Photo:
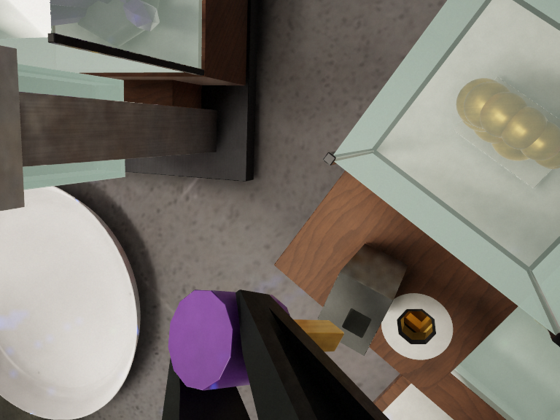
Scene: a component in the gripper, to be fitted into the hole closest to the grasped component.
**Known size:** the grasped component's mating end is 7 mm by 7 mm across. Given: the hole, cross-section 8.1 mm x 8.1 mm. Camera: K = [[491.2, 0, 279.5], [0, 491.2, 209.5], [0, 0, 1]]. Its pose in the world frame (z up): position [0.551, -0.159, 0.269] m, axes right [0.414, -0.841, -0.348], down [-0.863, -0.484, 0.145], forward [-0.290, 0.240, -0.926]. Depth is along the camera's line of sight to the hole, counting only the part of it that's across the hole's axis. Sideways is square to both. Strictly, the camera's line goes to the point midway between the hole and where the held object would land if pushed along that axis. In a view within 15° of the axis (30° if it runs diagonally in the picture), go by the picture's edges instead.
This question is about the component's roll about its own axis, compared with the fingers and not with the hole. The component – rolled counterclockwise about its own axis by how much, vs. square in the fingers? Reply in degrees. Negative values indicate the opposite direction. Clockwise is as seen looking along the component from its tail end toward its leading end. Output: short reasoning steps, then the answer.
Across its leading end, its midline runs from (332, 343) to (340, 327)
Square in the fingers, that would run from (329, 339) to (343, 331)
So it's rolled about 30° counterclockwise
=> +30
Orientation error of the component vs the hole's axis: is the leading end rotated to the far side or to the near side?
Far side
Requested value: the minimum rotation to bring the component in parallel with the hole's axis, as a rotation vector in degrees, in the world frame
[27, -6, 0]
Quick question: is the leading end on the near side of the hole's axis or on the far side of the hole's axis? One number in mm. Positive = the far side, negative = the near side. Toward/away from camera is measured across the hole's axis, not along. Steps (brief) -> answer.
Leading end at (336, 335), hole at (356, 323)
Gap along the axis ≈ 18.6 mm
Pushed straight in, it lands at (349, 315)
Its miss has a component of 2.7 px to the near side
Scale that way ≈ 2.62 px/mm
Offset = 2.7 / 2.62 = 1.0 mm
=> -1.0
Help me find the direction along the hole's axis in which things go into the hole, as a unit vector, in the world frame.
[0.00, 0.00, -1.00]
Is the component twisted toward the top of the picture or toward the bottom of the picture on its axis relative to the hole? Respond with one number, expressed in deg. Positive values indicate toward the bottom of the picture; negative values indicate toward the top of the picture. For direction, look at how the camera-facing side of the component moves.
-1
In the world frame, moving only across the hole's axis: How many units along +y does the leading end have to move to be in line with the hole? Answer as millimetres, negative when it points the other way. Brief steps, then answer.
Move right ≈ 3.5 mm, along [-0.02, -1.00, 0.00]
Move to the far side ≈ 1.0 mm, along [-1.00, 0.02, 0.00]
y: 3.5 × -1.0 + 1.0 × 0.02 = -3.5 mm
=> -3.5
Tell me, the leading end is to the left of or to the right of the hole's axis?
Left
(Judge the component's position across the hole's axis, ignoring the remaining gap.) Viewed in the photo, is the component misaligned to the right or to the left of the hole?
Left
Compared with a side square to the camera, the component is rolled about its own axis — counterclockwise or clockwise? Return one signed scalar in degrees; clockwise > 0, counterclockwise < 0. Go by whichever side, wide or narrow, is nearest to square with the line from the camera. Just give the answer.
+36
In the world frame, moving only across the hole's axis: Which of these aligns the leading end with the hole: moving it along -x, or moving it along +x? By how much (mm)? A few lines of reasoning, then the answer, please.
Move right ≈ 3.5 mm, along [-0.02, -1.00, 0.00]
Move to the far side ≈ 1.0 mm, along [-1.00, 0.02, 0.00]
x: 3.5 × -0.02 + 1.0 × -1.0 = -1.1 mm
=> -x, 1.1 mm
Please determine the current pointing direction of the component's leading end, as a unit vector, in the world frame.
[-0.10, -0.45, -0.89]
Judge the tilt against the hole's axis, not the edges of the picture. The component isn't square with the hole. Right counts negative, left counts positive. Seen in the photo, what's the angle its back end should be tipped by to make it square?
-27°
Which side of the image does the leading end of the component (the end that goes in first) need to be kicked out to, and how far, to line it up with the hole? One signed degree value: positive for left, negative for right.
27°
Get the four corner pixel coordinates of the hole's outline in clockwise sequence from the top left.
(350, 307), (372, 319), (362, 338), (341, 326)
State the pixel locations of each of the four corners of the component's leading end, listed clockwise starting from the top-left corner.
(334, 322), (347, 333), (338, 348), (326, 337)
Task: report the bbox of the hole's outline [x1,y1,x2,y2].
[341, 307, 372, 338]
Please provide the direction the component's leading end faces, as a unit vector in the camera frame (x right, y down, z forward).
[0.64, 0.18, 0.74]
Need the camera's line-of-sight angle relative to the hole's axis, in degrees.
24 deg
